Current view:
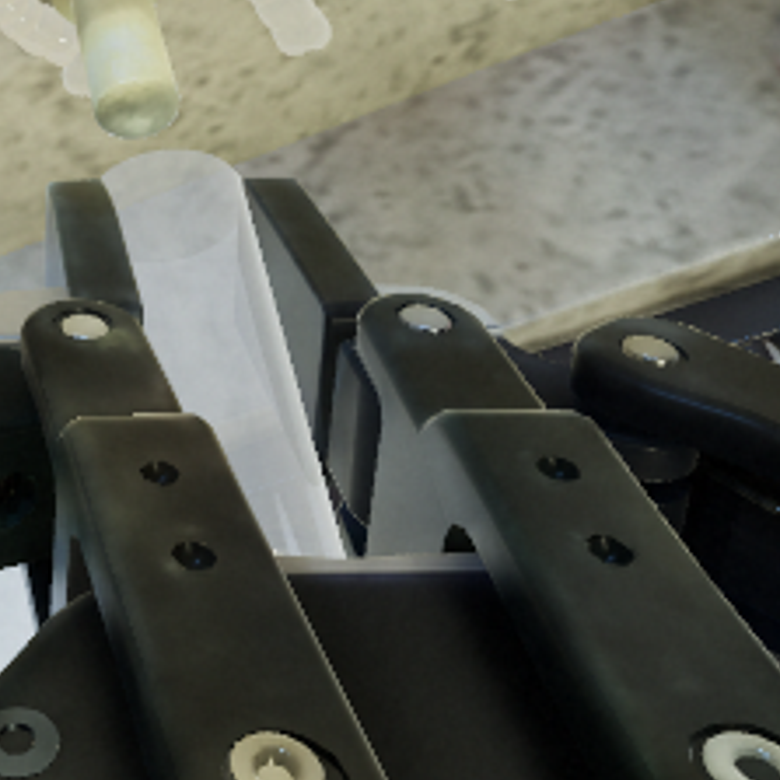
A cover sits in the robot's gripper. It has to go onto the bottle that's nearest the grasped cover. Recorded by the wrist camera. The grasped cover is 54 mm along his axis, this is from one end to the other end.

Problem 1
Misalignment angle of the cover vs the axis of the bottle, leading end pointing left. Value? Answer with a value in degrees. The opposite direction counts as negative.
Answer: -1
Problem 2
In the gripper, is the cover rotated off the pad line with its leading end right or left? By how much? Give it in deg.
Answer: Left, 1°
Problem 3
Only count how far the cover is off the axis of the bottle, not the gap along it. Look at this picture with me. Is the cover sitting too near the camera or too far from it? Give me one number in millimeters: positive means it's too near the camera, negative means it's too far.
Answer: -2.4 mm
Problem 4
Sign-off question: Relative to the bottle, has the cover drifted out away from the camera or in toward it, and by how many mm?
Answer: Out away from the camera, 2.4 mm
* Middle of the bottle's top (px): (138, 112)
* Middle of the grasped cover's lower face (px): (164, 207)
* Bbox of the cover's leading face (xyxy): [83, 148, 246, 262]
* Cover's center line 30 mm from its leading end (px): (205, 397)
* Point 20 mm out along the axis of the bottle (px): (163, 220)
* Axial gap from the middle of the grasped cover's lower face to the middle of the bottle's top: 15.9 mm
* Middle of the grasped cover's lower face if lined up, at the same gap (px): (158, 196)
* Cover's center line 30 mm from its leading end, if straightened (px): (211, 404)
